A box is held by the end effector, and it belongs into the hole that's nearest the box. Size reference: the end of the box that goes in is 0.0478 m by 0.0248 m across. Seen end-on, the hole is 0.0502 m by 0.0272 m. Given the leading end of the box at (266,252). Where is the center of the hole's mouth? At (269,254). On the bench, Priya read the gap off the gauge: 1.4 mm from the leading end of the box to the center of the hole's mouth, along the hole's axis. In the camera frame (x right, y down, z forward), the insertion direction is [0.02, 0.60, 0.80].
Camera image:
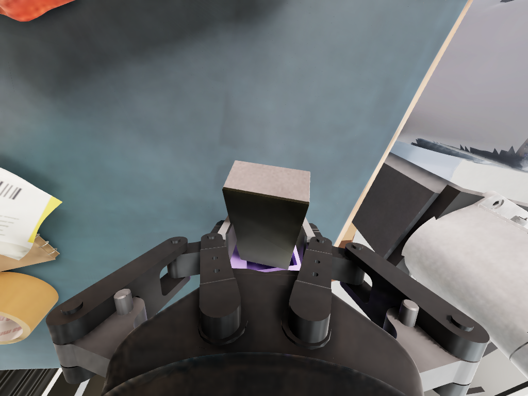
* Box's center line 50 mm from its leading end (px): (267,229)
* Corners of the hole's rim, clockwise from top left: (244,245), (291,239), (297,264), (246,271)
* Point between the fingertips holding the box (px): (266,229)
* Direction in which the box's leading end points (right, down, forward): [0.00, 0.60, 0.80]
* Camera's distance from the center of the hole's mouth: 20.8 cm
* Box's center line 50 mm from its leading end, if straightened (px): (266,229)
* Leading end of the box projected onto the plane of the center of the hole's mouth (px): (266,253)
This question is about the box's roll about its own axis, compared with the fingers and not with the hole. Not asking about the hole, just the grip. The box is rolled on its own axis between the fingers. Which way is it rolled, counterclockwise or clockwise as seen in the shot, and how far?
Clockwise, 10°
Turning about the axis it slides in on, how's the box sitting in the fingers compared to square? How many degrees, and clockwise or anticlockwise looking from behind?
10 degrees clockwise
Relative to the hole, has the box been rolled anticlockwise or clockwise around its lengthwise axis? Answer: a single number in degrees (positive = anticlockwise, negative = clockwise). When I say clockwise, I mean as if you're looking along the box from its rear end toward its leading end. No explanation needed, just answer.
-20
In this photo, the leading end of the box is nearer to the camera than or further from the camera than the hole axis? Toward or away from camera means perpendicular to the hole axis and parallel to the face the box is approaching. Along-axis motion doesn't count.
Further
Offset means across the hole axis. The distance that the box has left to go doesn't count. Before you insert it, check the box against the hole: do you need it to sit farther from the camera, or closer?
Closer
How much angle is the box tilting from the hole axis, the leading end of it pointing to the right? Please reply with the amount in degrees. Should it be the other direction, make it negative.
-1
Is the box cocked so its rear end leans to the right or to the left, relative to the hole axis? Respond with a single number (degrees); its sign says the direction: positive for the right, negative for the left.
1
